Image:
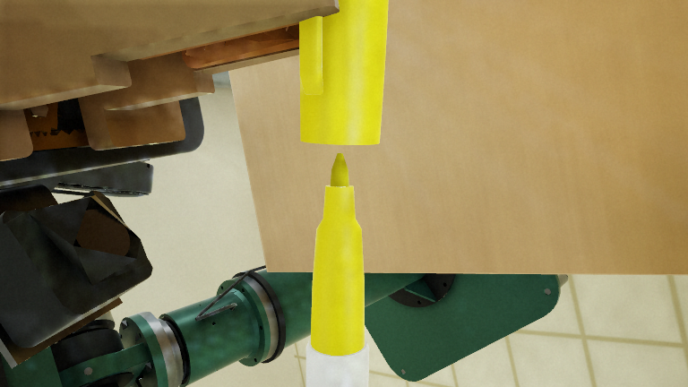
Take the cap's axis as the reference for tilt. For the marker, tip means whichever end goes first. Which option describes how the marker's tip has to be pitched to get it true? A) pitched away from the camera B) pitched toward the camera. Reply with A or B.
B
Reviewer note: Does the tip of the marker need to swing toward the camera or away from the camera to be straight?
The tip needs to swing 5° toward the camera.
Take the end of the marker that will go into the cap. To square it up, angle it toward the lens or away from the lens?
Toward the lens
